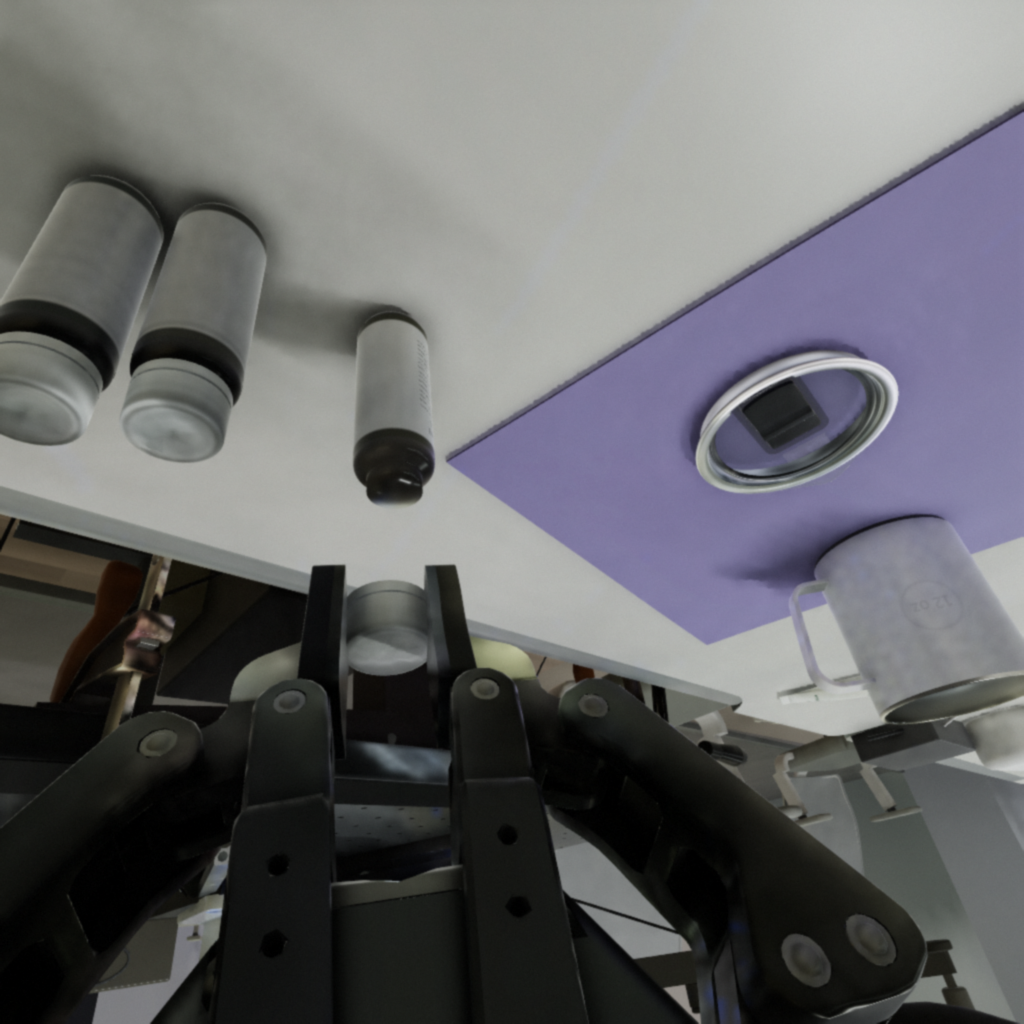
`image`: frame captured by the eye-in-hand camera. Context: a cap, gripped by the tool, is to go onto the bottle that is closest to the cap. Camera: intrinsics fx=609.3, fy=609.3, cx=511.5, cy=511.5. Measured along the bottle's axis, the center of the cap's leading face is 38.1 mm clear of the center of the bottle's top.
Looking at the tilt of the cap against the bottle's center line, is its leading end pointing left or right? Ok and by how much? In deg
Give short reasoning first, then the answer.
Leading end at [387, 606]
10 mm back along its center line: [388, 640]
If it were straight, that would be at [388, 644]
The difference has a component of 0.7 px right
At about 4.3 px/mm, that's 0.7 / 4.3 = 0.2 mm
Its back end leans asin(0.2 / 10) = 1° that way, so its leading end points left
So: 1° left
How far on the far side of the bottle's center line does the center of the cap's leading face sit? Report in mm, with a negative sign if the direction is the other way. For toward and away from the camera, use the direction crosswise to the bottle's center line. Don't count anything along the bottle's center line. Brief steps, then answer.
Leading end at [387, 606], bottle at [394, 492]
Gap along the axis ≈ 38.1 mm
Pushed straight on, it lands at [387, 484]
Its miss has a component of 8.0 px to the near side
Scale that way ≈ 2.13 px/mm
Offset = 8.0 / 2.13 = 3.8 mm
So: -3.8
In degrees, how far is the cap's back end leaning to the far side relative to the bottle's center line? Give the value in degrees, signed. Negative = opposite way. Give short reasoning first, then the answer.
Leading end at [387, 606]
10 mm back along its center line: [388, 640]
If it were straight, that would be at [388, 644]
The difference has a component of 3.0 px to the near side
At about 1.72 px/mm, that's 3.0 / 1.72 = 1.7 mm
Its back end leans asin(1.7 / 10) = 10° that way, so its leading end points to the far side
So: -10
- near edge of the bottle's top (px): [394, 475]
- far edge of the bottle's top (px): [394, 508]
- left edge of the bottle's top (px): [366, 492]
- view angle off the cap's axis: 53°
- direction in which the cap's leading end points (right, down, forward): [-0.16, -0.70, 0.69]
